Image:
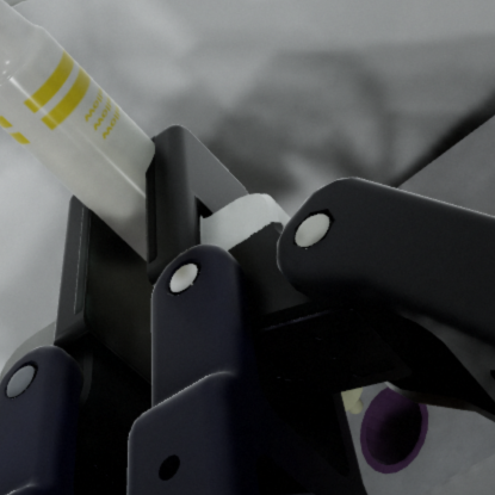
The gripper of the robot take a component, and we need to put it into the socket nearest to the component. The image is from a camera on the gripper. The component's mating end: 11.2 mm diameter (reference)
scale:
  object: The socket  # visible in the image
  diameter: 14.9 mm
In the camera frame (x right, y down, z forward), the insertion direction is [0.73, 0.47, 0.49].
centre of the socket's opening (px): (393, 427)
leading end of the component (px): (359, 409)
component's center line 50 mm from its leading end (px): (212, 264)
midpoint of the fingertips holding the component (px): (162, 196)
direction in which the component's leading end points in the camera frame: [0.57, 0.66, 0.48]
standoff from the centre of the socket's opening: 7.4 mm
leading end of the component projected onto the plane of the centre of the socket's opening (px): (383, 421)
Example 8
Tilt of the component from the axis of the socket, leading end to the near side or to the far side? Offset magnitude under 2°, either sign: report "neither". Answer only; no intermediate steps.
far side
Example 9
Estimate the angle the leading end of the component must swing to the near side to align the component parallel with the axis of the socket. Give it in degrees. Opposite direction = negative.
5
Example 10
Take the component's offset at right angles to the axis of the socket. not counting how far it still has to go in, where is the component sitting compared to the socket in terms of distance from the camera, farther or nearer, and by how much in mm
farther, 3.1 mm
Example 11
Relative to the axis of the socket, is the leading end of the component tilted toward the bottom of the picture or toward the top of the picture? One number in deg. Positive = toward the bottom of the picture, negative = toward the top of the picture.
14
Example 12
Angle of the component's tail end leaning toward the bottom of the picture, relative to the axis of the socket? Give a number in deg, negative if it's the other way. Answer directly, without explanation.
-14
